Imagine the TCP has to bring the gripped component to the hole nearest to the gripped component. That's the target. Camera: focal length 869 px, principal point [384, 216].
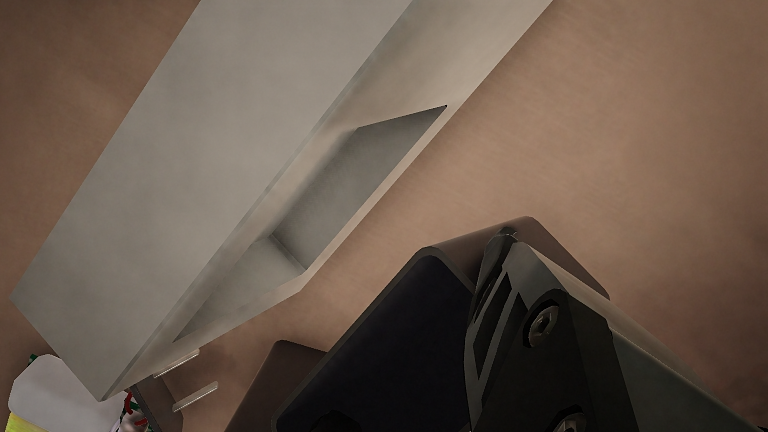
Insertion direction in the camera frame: [-0.69, -0.71, 0.16]
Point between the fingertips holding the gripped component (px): [432, 360]
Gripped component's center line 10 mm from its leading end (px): [433, 345]

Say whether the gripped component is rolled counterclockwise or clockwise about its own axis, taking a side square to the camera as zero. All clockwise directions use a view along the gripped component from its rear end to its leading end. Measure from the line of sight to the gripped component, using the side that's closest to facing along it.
Counterclockwise
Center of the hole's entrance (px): [318, 216]

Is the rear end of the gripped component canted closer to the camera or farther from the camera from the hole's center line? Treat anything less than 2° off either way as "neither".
Closer

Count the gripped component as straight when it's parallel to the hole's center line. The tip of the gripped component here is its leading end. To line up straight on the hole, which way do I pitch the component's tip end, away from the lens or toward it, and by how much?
Toward the lens, 7°
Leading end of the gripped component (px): [402, 310]

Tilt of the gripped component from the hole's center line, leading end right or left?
Right

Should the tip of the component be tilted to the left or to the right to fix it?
The tip should be tilted to the left.

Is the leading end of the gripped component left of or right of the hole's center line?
Left
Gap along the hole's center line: 27.2 mm
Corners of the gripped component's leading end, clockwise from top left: [425, 240], [524, 210], [385, 359], [265, 421]
